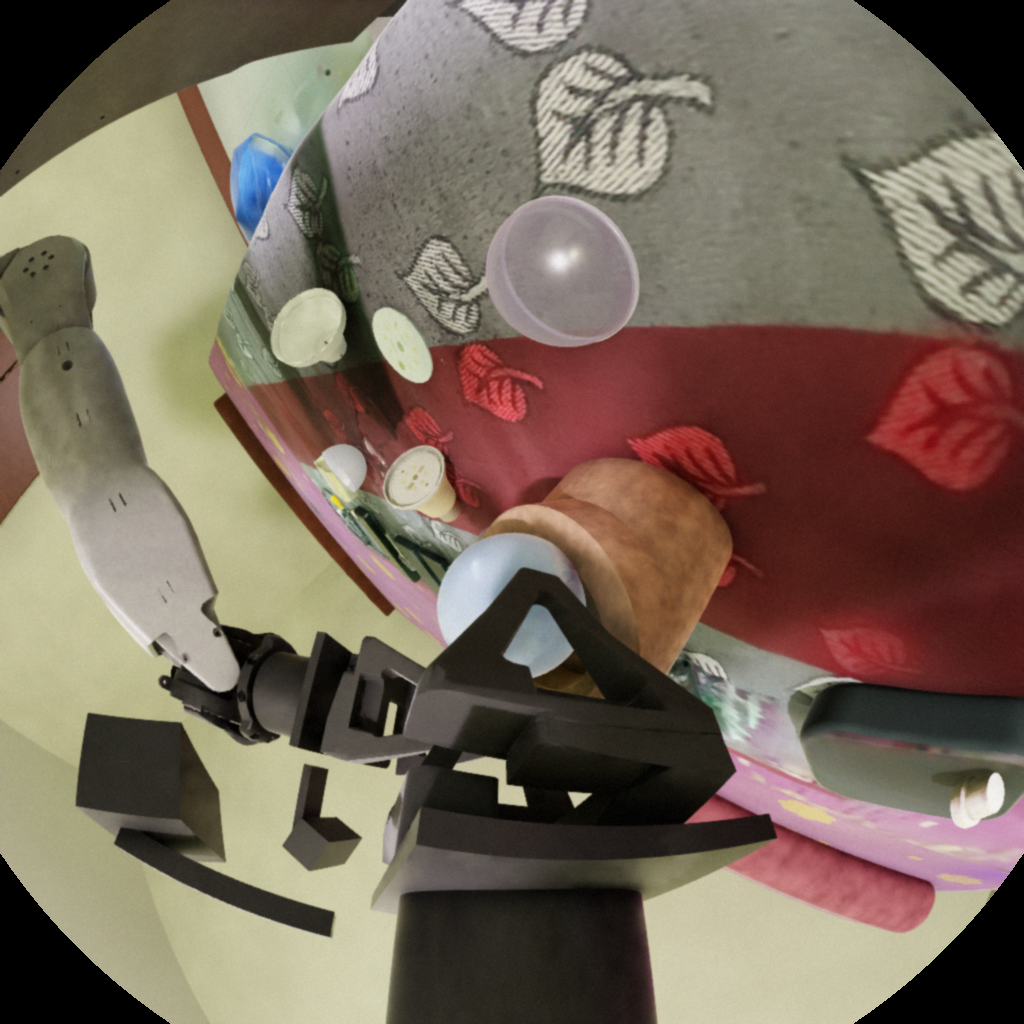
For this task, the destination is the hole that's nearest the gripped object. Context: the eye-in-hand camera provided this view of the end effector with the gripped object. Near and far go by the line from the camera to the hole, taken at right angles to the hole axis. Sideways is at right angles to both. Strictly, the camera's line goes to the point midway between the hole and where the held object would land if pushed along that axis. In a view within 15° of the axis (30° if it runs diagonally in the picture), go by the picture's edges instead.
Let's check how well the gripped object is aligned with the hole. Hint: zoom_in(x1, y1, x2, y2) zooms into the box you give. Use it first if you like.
zoom_in(360, 460, 670, 770)
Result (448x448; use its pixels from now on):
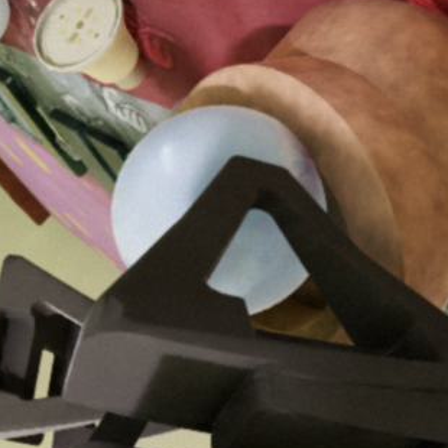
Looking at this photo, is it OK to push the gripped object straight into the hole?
No. Tilt the gripped object's tail end 6° farther from the camera, pivoting on its leading end. Shift the gripped object 11.9 mm down in the image and 8.6 mm farther from the camera. Then guide it straight in.
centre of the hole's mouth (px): (259, 241)
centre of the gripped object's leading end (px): (250, 202)
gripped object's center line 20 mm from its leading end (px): (199, 218)
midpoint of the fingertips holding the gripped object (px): (226, 243)
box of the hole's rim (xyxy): [199, 145, 333, 332]
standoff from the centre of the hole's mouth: 4.6 mm
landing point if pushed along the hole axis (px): (262, 198)
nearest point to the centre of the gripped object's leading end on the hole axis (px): (247, 245)
